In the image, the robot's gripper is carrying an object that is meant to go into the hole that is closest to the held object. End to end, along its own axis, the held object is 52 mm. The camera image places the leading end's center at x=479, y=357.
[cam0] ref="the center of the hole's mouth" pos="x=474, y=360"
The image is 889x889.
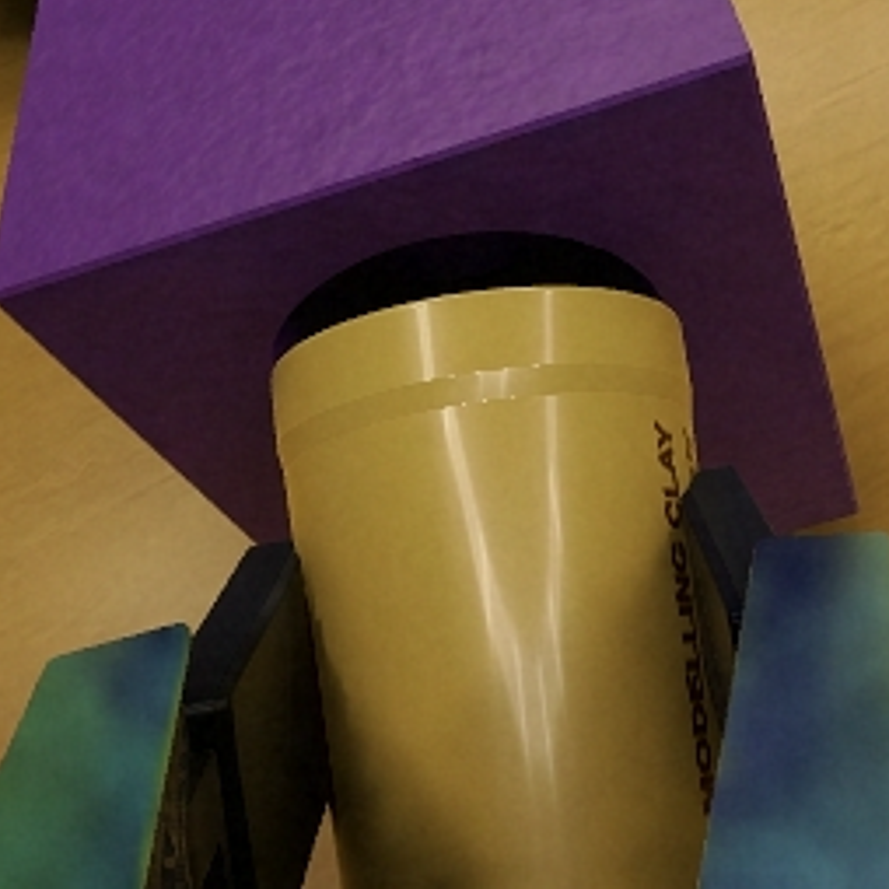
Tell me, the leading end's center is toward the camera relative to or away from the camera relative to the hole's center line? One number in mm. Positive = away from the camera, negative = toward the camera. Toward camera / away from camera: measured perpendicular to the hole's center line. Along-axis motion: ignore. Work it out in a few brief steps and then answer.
Leading end at x=479, y=357, hole at x=474, y=360
Gap along the axis ≈ 6.9 mm
Pushed straight in, it lands at x=472, y=306
Its miss has a component of 53.9 px toward the camera
Scale that way ≈ 4.79 px/mm
Offset = 53.9 / 4.79 = 11.3 mm
Answer: -11.3
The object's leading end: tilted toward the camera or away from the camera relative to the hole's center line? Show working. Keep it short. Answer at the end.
If it were straight, the object would be seen about 57° from end-on
It's seen about 74° from end-on
Its back end leans 74 - 57 = 17° away from the camera, so its leading end points toward the camera
Answer: Toward
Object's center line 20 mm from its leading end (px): x=504, y=546
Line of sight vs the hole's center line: 57°
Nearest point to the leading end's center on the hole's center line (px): x=481, y=410
